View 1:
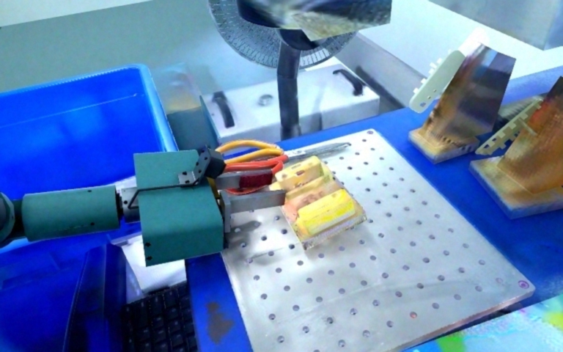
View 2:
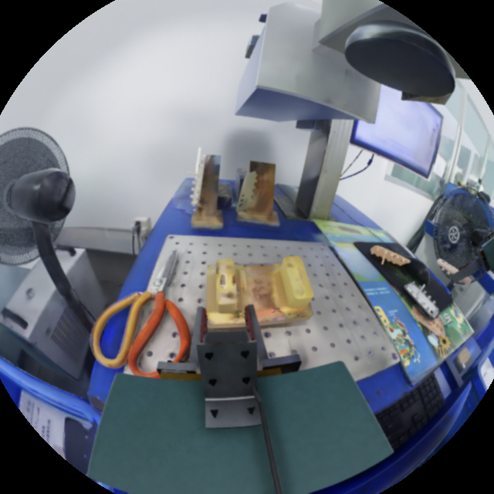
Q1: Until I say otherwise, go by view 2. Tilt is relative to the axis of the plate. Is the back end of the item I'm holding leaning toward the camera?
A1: Yes.
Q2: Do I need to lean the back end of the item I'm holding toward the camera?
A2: No.
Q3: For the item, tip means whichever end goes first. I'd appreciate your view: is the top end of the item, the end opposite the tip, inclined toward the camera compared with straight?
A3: Yes
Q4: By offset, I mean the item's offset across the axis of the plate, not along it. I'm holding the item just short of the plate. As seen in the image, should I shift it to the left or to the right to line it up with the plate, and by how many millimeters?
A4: To the right, 11.2 mm
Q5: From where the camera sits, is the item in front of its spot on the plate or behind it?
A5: in front
